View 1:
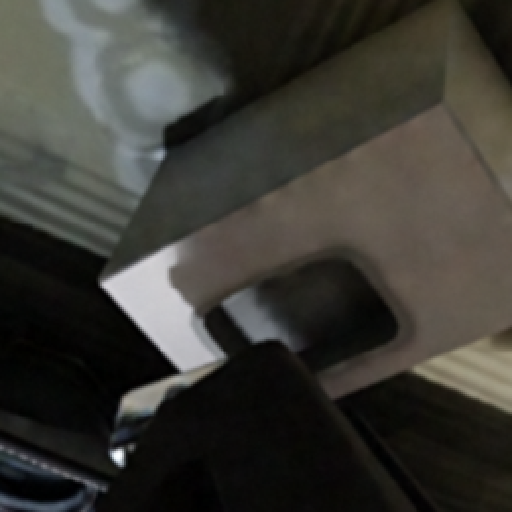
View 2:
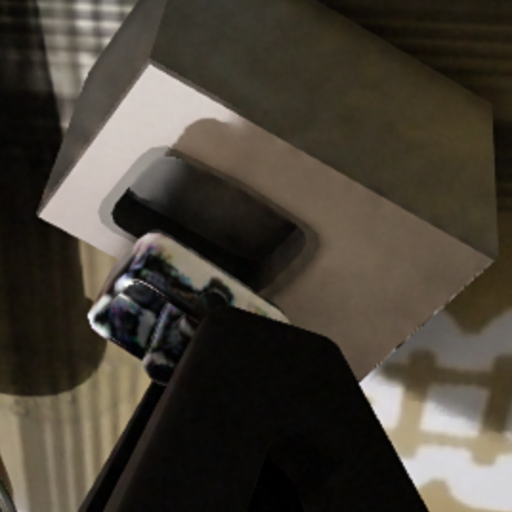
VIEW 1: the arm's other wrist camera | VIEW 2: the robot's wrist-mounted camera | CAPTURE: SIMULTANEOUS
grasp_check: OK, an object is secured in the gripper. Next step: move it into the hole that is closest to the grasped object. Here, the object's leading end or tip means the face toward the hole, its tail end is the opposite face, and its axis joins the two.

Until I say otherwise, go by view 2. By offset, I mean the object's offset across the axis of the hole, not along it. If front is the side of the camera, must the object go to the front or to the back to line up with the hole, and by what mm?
To the back, 6.8 mm.
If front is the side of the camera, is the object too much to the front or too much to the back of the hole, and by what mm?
Too much to the front, 6.8 mm.
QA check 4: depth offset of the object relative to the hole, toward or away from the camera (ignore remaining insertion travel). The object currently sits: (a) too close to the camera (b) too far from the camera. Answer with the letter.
a
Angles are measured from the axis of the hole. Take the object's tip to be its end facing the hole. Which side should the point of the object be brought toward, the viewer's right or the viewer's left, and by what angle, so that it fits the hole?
The viewer's left, 7°
